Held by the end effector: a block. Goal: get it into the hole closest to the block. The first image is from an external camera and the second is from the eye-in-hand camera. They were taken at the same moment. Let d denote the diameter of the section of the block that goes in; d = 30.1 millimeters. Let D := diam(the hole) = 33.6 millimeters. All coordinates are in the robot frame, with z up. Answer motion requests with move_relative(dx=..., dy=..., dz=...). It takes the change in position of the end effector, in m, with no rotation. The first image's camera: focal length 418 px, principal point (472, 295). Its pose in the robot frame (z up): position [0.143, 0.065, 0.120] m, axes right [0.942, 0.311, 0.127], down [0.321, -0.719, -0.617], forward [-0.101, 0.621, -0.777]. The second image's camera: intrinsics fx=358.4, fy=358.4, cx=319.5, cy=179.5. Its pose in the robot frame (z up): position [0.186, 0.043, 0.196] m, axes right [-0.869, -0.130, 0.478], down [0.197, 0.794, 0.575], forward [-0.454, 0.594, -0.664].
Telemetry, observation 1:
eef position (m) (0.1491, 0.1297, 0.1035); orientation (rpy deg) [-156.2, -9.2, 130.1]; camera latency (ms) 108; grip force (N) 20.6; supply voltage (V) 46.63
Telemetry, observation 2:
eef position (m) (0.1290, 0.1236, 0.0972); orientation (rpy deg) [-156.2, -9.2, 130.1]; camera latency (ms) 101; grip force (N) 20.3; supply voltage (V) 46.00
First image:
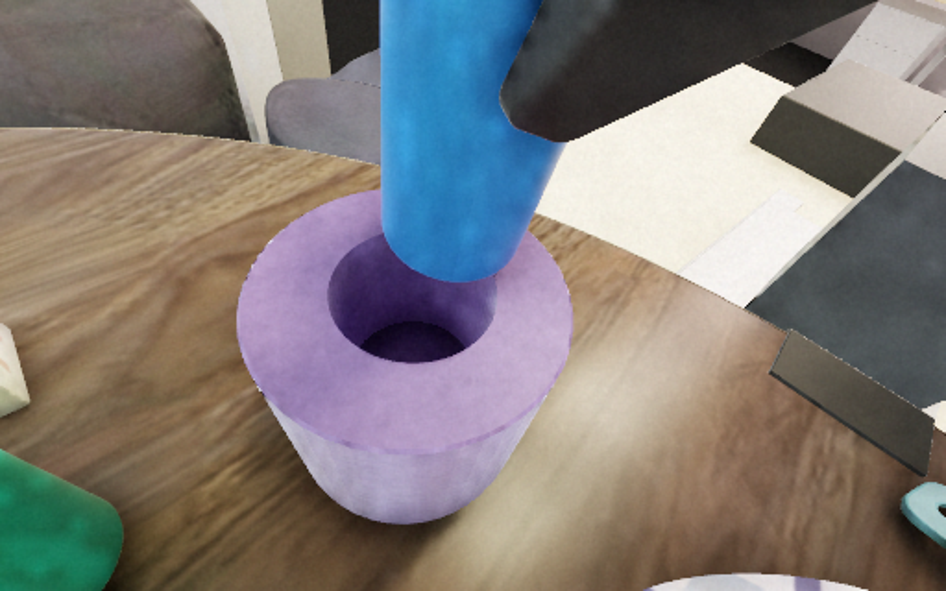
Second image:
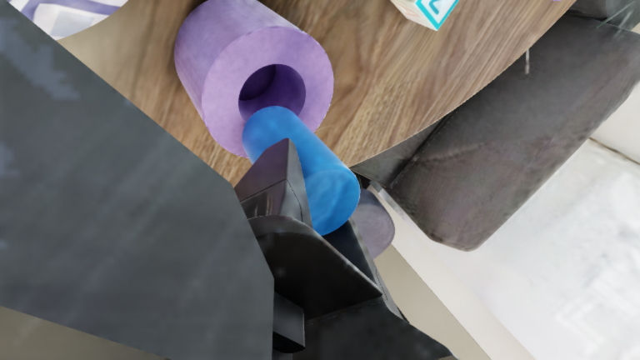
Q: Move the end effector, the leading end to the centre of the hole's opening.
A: move_relative(dx=-0.0017, dy=-0.0159, dz=-0.0044)

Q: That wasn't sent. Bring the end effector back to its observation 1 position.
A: move_relative(dx=0.0201, dy=0.0061, dz=0.0063)
